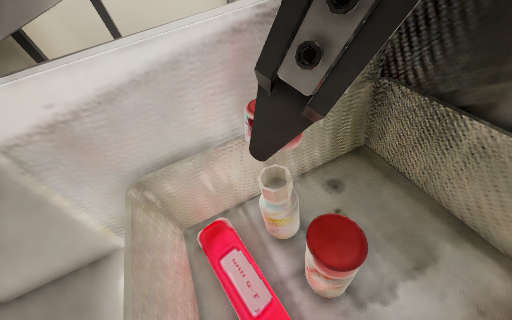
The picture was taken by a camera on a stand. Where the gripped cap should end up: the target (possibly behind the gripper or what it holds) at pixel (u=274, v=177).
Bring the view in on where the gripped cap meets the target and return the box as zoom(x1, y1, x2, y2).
zoom(210, 110, 330, 230)
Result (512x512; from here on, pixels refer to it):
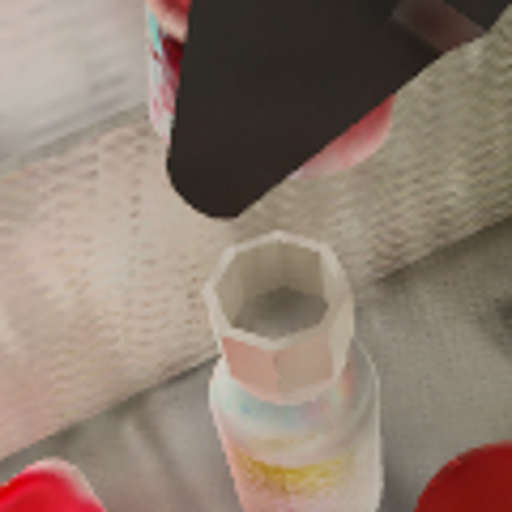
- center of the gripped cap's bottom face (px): (268, 114)
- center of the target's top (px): (276, 287)
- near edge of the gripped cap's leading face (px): (285, 184)
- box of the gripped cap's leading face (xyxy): [148, 59, 389, 183]
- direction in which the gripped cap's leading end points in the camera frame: [-0.02, 0.80, 0.60]
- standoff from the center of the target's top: 28 mm
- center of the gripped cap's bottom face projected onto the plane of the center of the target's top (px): (293, 290)

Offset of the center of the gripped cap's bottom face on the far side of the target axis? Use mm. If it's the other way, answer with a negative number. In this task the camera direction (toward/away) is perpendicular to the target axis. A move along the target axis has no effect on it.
-1

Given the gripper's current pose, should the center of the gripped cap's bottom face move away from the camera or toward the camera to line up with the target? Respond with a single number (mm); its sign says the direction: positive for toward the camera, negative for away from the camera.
-1

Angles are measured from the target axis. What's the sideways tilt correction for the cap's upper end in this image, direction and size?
Left, 11°

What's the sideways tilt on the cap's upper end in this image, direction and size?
Right, 11°

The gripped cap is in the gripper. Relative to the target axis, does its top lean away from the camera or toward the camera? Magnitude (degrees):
away, 11°

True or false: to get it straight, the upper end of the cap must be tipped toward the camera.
True

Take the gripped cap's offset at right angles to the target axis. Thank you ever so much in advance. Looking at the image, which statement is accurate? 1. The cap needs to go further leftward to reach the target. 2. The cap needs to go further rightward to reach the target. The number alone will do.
1
